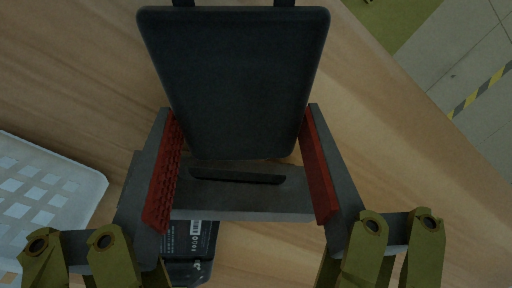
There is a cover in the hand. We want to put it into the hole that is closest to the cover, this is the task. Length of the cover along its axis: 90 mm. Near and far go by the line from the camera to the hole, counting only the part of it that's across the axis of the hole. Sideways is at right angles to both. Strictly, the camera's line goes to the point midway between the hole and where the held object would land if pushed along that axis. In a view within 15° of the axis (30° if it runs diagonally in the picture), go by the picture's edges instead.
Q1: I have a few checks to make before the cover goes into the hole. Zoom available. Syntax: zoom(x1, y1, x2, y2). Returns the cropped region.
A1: zoom(130, 0, 400, 270)
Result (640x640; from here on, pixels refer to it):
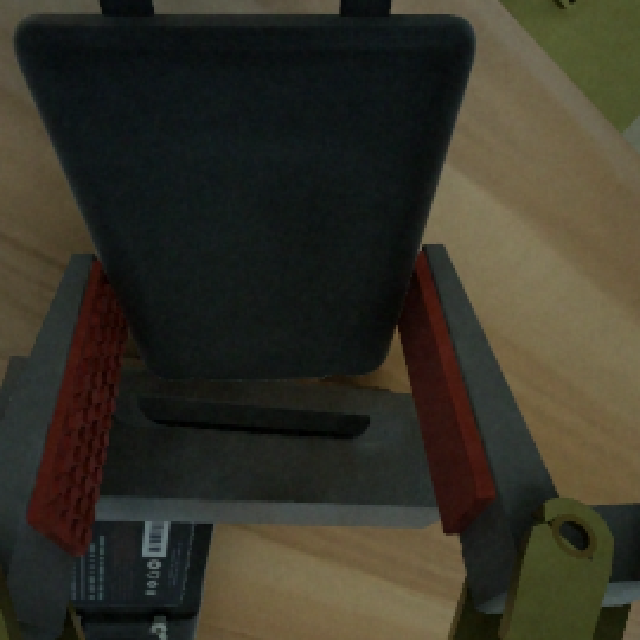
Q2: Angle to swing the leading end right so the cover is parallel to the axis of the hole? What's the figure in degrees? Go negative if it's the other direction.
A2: -15
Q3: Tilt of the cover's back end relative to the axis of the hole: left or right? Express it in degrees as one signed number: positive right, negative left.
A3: -15
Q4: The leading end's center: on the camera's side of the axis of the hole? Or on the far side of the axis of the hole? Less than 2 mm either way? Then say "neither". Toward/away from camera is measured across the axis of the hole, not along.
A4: far side
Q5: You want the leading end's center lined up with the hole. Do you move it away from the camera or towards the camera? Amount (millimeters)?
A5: towards, 8.5 mm
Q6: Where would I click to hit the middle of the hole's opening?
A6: (260, 419)
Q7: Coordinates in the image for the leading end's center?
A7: (267, 373)
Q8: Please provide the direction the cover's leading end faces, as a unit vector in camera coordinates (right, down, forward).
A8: [-0.02, 0.59, 0.81]
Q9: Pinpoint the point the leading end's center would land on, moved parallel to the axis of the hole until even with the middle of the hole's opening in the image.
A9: (259, 389)
